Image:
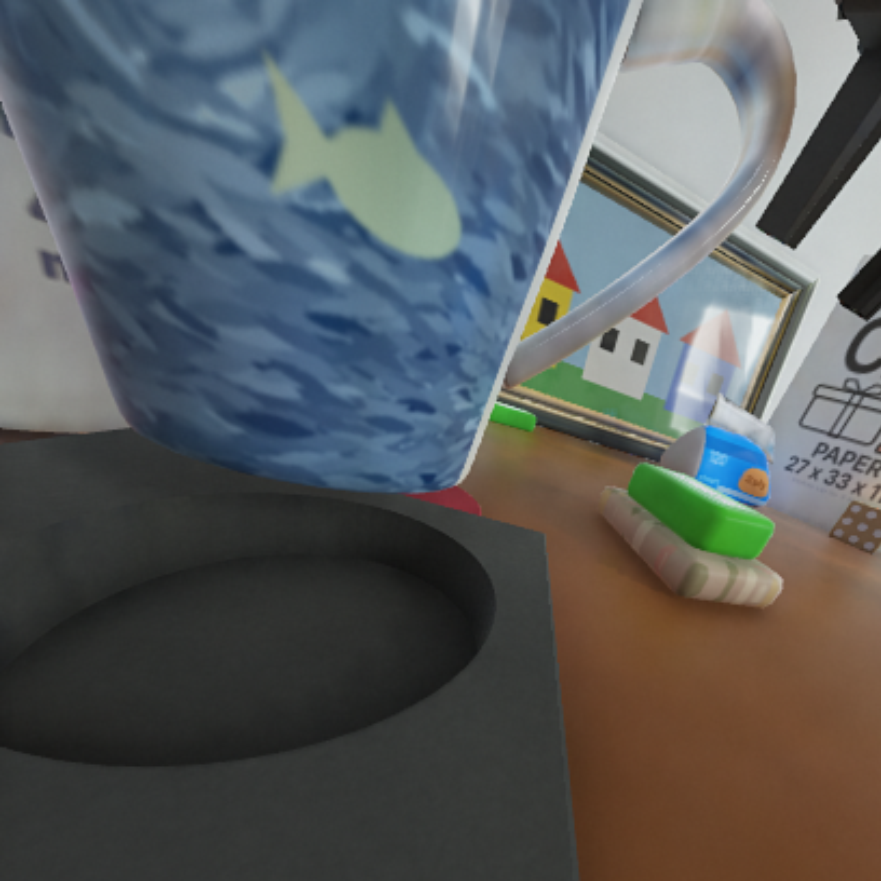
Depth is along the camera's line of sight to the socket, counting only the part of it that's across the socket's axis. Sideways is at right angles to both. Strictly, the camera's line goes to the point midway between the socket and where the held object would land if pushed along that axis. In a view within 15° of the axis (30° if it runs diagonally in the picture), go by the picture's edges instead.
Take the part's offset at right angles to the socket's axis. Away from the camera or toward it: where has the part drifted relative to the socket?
Away from it
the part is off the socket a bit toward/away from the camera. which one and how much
away, 35 mm
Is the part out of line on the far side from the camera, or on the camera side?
On the far side from the camera, 35 mm.
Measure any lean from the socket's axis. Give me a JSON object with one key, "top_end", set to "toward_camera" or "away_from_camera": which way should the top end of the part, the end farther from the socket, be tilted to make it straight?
{"top_end": "toward_camera"}
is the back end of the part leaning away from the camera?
yes
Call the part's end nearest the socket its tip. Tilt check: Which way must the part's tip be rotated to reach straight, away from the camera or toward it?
The tip must be rotated 3.9° away from the camera.
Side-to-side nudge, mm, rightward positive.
-4 mm
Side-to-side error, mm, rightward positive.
4 mm
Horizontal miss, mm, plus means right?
4 mm
